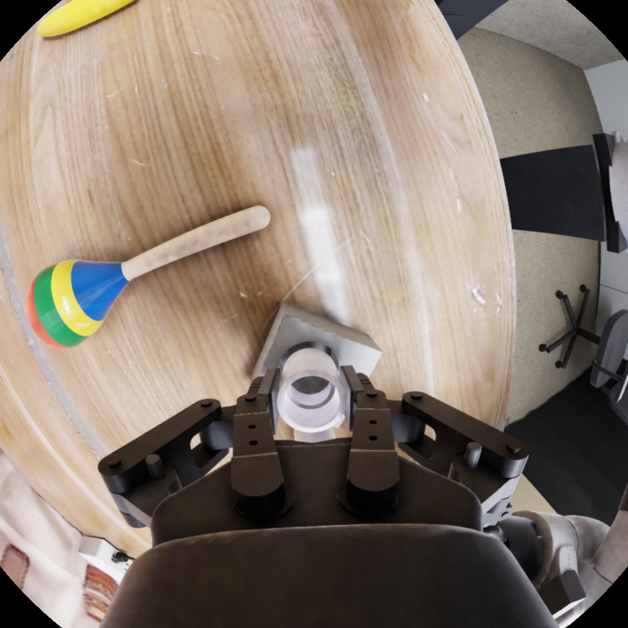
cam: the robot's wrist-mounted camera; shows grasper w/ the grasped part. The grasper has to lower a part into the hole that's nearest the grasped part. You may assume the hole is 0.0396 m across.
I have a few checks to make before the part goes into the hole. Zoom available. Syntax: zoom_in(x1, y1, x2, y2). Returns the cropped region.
zoom_in(260, 320, 410, 470)
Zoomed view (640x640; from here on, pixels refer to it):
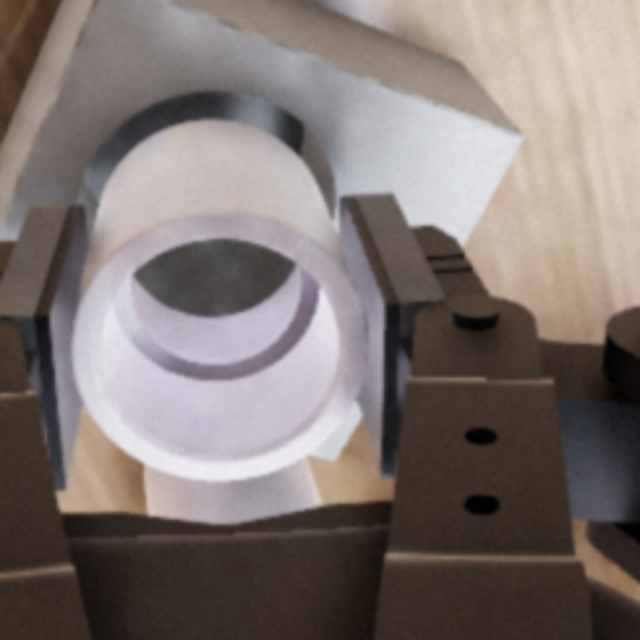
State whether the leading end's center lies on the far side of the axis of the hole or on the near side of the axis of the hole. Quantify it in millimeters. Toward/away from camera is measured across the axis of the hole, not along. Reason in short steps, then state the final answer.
Leading end at (211, 229), hole at (208, 211)
Gap along the axis ≈ 5.5 mm
Pushed straight in, it lands at (207, 212)
Its miss has a component of 0.3 px to the far side
Scale that way ≈ 5.74 px/mm
Offset = 0.3 / 5.74 = 0.1 mm
=> 0.1 mm to the far side
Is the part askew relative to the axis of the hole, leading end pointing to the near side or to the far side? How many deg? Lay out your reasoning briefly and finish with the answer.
If it were straight, the part would be seen about 30° from end-on
It's seen about 19° from end-on
Its tail end leans 30 - 19 = 11° to the near side, so its leading end points to the far side
=> 11° to the far side
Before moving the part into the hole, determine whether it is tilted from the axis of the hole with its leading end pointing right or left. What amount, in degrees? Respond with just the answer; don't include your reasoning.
3° right
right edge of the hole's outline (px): (334, 179)
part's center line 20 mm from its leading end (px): (215, 278)
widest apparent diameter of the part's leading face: 229 px
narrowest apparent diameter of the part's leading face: 215 px
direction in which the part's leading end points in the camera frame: [-0.04, -0.11, 0.99]
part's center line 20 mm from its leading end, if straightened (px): (230, 303)
